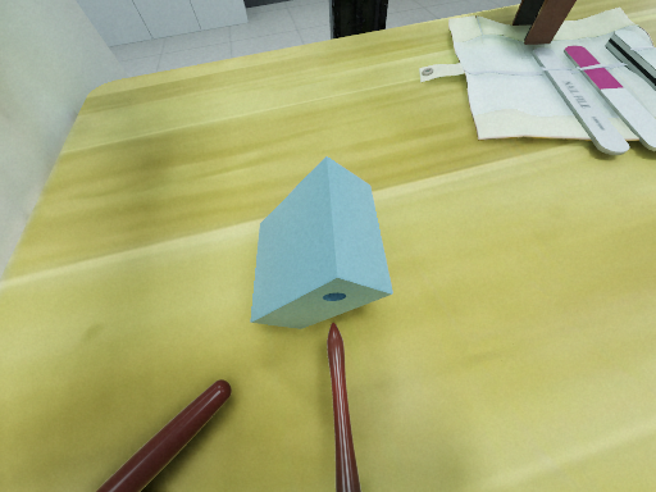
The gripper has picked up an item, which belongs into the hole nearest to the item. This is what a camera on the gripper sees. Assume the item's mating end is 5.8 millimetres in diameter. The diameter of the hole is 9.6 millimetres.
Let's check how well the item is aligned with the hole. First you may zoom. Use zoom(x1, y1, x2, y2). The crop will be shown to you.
zoom(240, 230, 430, 420)
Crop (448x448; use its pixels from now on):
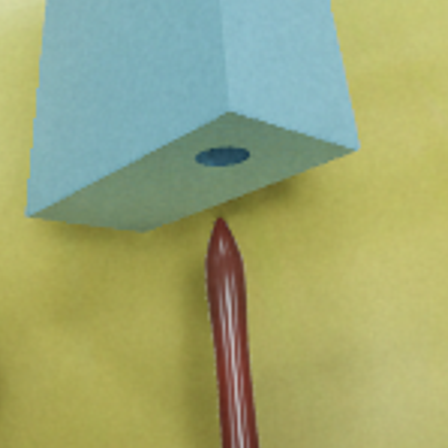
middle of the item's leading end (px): [219, 216]
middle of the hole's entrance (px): [222, 157]
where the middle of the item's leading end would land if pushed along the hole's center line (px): [214, 137]
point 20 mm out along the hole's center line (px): [232, 281]
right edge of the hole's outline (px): [250, 154]
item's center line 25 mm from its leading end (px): [238, 418]

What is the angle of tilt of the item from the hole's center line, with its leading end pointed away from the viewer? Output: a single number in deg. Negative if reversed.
-1.5

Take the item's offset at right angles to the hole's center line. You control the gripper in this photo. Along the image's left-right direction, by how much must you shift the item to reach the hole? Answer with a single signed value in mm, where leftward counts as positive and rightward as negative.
-1 mm

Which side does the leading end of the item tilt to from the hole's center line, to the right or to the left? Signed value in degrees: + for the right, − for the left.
-1.0
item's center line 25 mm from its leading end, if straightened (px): [234, 418]

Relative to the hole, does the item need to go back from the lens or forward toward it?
Back from the lens, 9 mm.

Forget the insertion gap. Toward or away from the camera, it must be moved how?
Away from the camera
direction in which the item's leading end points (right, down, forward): [-0.08, -0.86, 0.50]
